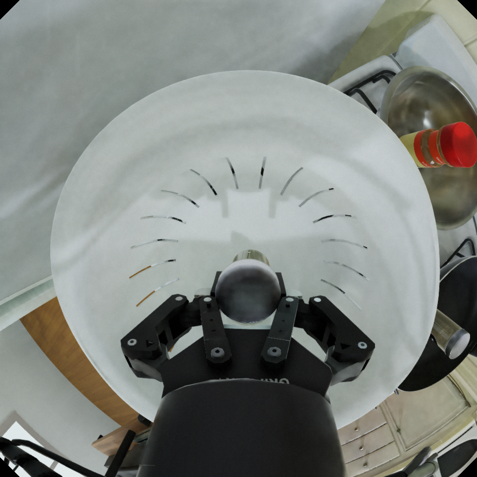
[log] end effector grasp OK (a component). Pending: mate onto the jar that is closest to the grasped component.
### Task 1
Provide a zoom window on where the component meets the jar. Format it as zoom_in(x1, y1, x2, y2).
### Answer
zoom_in(140, 180, 310, 350)
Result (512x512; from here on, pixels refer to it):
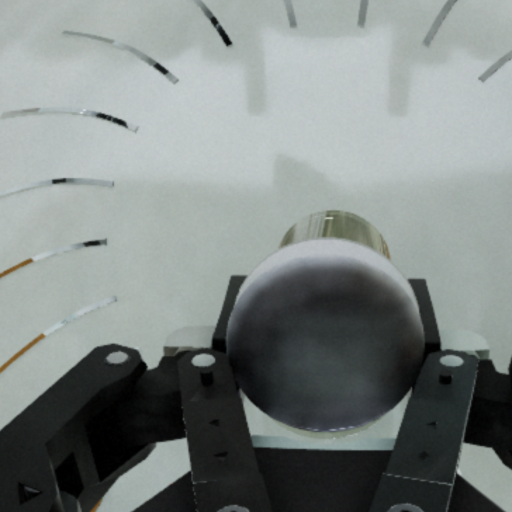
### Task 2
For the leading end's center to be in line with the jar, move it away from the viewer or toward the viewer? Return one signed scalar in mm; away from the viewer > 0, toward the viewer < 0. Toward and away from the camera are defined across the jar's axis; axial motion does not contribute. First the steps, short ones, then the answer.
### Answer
Leading end at [326, 326], jar at [325, 377]
Gap along the axis ≈ 3.5 mm
Pushed straight on, it lands at [326, 320]
Its miss has a component of 57.7 px toward the viewer
Scale that way ≈ 3.56 px/mm
Offset = 57.7 / 3.56 = 16.2 mm
=> 16.2
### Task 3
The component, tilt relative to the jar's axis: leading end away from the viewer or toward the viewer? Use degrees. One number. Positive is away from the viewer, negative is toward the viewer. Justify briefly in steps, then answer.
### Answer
Leading end at [326, 326]
10 mm back along its center line: [325, 343]
If it were straight, that would be at [324, 344]
The difference has a component of 1.1 px toward the viewer
At about 3.95 px/mm, that's 1.1 / 3.95 = 0.3 mm
Its back end leans asin(0.3 / 10) = 2° that way, so its leading end points away from the viewer
=> 2
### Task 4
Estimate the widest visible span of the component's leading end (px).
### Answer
186 px
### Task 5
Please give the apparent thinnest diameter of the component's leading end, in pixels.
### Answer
169 px
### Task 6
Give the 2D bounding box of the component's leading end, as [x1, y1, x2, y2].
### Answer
[233, 236, 419, 406]
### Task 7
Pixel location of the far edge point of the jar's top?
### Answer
[320, 440]
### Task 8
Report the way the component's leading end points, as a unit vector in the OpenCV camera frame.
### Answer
[0.06, -0.18, 0.98]
